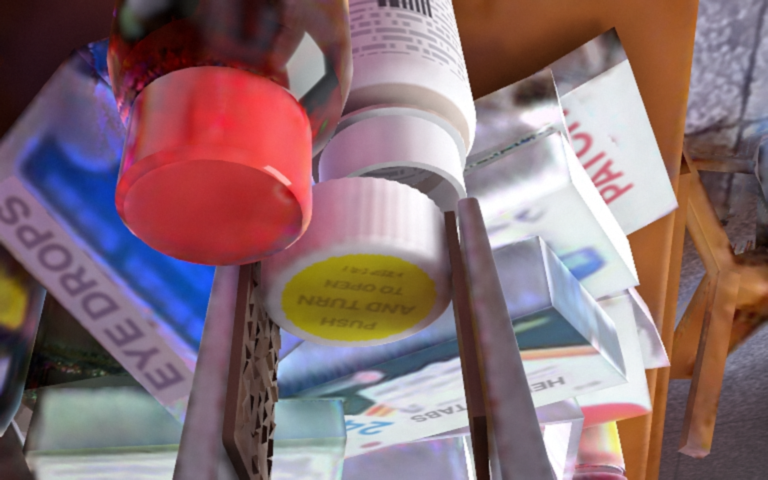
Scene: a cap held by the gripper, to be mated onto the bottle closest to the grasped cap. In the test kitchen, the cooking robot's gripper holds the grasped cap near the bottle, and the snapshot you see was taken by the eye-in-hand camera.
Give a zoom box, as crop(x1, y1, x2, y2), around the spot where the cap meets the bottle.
crop(170, 60, 540, 430)
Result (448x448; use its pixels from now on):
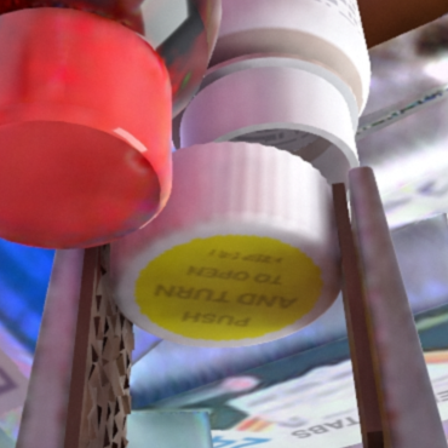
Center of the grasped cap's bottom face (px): (224, 217)
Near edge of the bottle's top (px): (267, 122)
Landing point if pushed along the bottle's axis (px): (221, 180)
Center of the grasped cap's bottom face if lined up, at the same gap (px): (276, 219)
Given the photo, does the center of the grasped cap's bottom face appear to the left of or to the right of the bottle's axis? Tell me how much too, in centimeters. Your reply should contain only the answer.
Left, 0.86 cm
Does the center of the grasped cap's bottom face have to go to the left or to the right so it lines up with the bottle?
Right
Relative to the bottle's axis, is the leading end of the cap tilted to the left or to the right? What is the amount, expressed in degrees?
Right, 1°
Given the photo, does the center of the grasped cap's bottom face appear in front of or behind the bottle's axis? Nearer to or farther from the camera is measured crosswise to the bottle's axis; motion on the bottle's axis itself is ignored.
In front
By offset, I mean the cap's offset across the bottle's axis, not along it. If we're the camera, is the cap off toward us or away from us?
toward us
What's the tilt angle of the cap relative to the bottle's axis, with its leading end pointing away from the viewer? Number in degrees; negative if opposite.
0
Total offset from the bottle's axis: 0.89 cm
